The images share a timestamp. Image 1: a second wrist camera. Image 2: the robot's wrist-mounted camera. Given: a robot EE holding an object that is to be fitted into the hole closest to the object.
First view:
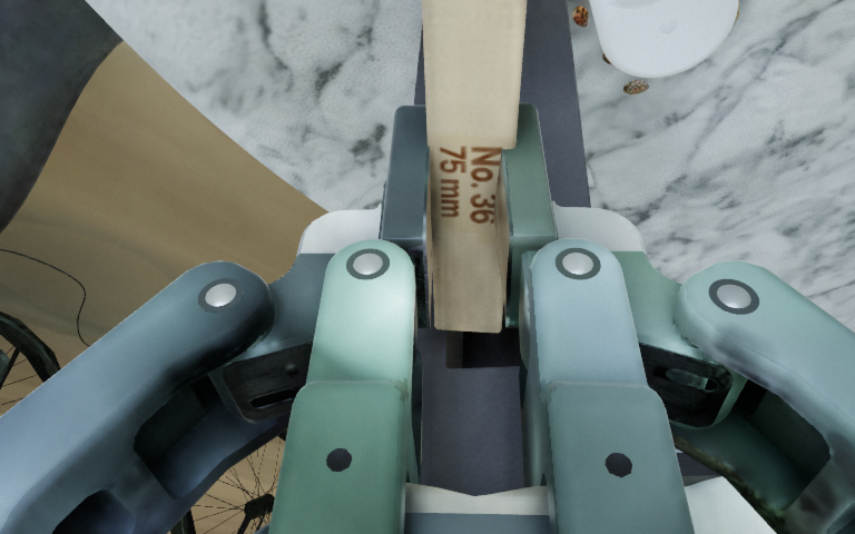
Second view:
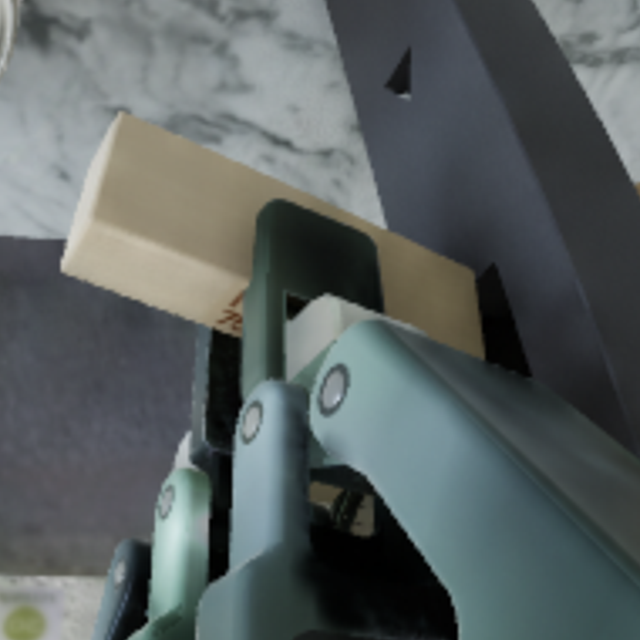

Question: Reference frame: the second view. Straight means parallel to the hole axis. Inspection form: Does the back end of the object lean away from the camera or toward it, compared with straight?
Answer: The back end leans 2° toward the camera.

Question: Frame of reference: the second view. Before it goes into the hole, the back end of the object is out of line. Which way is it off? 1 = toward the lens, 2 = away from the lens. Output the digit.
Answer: 1

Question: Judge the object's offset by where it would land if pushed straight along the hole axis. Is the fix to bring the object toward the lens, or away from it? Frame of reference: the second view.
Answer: Toward the lens, 4.3 mm.

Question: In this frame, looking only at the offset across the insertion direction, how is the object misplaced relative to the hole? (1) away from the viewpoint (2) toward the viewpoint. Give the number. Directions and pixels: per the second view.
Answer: 1

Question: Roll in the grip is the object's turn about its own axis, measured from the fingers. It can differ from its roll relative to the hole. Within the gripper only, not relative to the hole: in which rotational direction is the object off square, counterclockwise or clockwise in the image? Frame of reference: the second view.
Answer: Clockwise

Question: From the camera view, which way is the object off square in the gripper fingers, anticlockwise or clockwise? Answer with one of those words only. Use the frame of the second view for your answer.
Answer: clockwise

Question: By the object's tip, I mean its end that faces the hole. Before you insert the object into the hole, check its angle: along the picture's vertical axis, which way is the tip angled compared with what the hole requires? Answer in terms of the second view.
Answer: Down

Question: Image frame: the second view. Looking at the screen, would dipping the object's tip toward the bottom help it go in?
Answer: No

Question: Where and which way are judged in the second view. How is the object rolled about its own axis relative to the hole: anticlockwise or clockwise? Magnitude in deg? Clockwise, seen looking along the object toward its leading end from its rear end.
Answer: 1° clockwise

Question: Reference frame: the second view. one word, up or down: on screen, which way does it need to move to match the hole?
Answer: down

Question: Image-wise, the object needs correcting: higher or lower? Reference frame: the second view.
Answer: Lower
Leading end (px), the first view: (470, 291)
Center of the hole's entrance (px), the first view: (485, 312)
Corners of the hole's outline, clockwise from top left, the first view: (450, 265), (523, 260), (526, 365), (445, 369)
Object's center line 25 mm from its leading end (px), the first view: (472, 208)
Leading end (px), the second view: (457, 338)
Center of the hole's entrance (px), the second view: (488, 346)
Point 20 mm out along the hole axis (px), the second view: (399, 337)
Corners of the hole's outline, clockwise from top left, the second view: (494, 260), (535, 388), (480, 434), (447, 311)
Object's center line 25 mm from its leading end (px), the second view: (351, 295)
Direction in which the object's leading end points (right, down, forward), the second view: [0.85, 0.34, 0.40]
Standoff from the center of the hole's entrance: 4.4 mm
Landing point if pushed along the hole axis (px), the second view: (475, 340)
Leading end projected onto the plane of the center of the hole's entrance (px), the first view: (473, 301)

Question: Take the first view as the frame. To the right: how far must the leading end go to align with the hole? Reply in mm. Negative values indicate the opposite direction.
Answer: 2.2

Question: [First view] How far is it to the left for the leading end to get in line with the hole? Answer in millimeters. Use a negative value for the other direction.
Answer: -2.2
